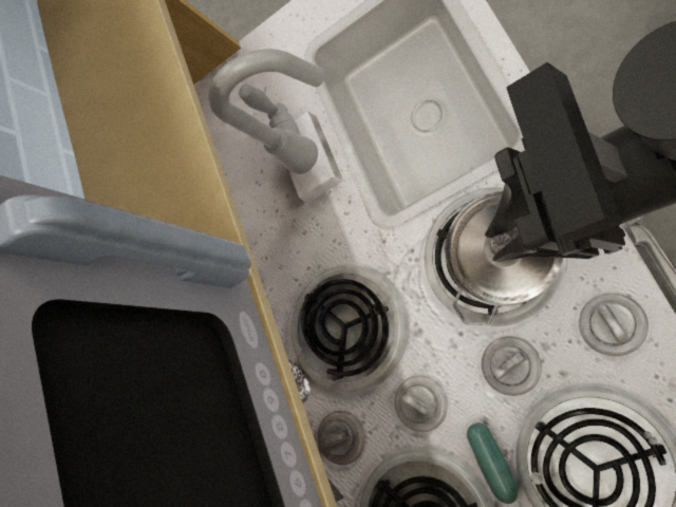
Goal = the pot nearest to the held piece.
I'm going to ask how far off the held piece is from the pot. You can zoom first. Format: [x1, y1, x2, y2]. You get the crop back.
[370, 100, 630, 360]
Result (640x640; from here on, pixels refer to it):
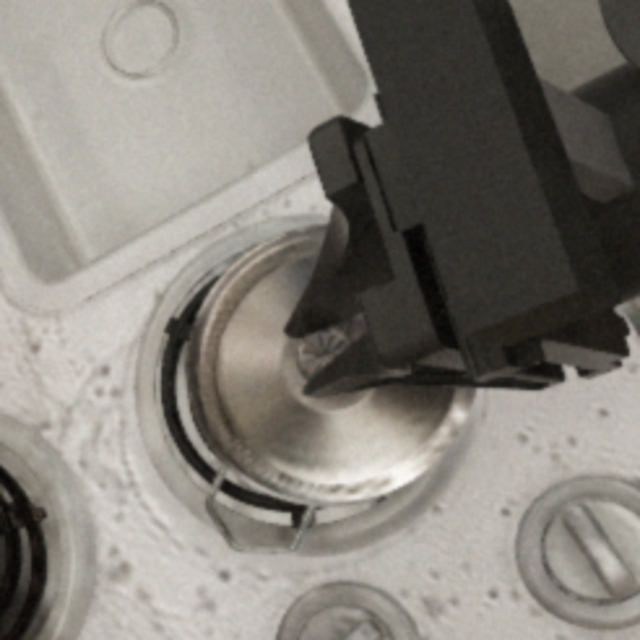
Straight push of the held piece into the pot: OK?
No. Swing the held piece's rear end 2° left and 2° down in the image, pivoting on its leading end. Move the held piece 3.8 mm left and 2.7 mm up in the image. Then push it straight in.
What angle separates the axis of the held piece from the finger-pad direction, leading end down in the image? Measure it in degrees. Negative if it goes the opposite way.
1
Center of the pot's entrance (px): (325, 362)
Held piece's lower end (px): (333, 366)
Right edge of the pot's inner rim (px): (473, 350)
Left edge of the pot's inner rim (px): (190, 373)
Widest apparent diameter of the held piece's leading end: 282 px
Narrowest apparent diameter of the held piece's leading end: 264 px
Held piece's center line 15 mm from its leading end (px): (326, 357)
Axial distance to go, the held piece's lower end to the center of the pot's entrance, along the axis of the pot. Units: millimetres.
Hard to tell when looking along the axis: roughly 0 to 43 mm. A side view would help.
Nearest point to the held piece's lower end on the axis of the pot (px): (321, 359)
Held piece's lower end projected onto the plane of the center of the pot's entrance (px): (336, 369)
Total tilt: 3°
